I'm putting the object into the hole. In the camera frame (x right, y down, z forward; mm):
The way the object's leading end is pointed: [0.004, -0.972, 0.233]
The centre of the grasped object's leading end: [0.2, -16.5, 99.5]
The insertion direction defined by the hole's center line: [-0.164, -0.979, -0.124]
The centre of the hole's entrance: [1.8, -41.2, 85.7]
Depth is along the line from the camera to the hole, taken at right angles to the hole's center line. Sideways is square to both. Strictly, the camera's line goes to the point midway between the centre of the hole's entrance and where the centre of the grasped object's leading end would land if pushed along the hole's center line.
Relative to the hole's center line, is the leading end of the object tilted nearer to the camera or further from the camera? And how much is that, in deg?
further, 21°

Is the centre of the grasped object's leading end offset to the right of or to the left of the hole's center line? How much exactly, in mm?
left, 6 mm

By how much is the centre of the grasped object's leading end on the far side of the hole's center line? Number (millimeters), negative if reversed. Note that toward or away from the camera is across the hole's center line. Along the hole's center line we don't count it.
+10

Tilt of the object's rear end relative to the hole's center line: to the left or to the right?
left
